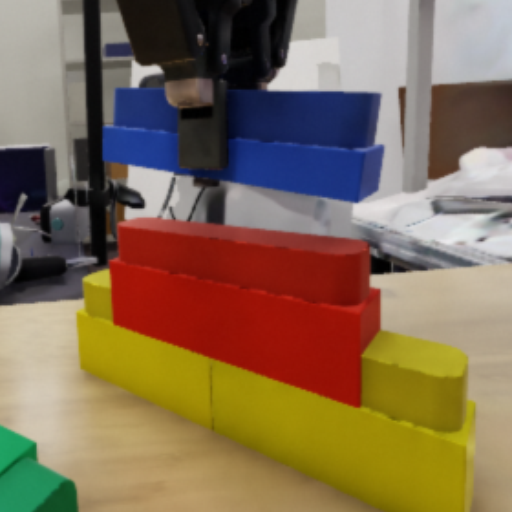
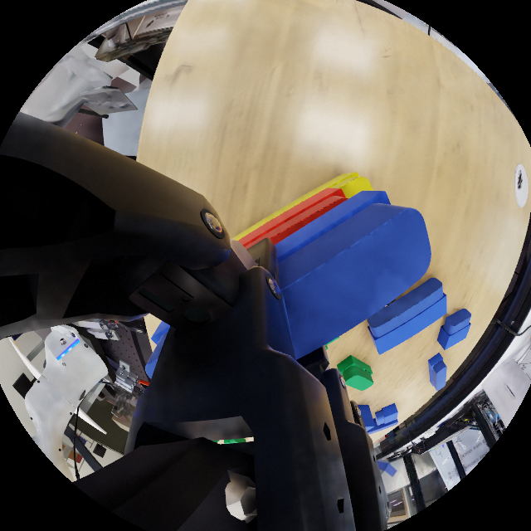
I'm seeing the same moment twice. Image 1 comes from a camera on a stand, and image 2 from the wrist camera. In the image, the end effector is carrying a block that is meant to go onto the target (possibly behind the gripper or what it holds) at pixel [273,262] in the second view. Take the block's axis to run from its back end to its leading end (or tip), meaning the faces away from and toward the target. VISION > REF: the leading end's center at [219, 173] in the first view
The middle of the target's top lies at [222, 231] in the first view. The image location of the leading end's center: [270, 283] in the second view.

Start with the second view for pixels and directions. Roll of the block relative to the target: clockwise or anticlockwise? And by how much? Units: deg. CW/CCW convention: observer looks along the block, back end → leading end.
1° anticlockwise
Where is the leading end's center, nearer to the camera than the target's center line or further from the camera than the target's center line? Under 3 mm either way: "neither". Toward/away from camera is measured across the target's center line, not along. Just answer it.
neither
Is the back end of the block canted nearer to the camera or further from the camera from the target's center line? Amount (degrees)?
4° nearer
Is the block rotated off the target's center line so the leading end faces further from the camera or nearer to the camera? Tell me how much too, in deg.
4° further
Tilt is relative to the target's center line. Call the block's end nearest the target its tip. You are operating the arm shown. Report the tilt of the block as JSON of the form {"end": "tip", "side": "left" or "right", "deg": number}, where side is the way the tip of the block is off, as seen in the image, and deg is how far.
{"end": "tip", "side": "left", "deg": 6}
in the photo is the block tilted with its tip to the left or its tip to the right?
left
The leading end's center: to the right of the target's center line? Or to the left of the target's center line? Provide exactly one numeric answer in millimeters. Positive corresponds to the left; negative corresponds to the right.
0.7
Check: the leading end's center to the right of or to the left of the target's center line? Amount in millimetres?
0.7 mm left
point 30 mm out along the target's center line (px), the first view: [220, 170]
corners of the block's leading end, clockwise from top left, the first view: [101, 160], [136, 155], [378, 190], [357, 203]
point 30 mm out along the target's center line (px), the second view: [272, 285]
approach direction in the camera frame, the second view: [0.06, -0.39, 0.92]
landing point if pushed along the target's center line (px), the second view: [272, 262]
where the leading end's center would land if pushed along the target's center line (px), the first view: [221, 231]
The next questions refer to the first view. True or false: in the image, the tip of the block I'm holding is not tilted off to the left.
False
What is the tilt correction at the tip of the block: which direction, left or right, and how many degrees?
Right, 6°
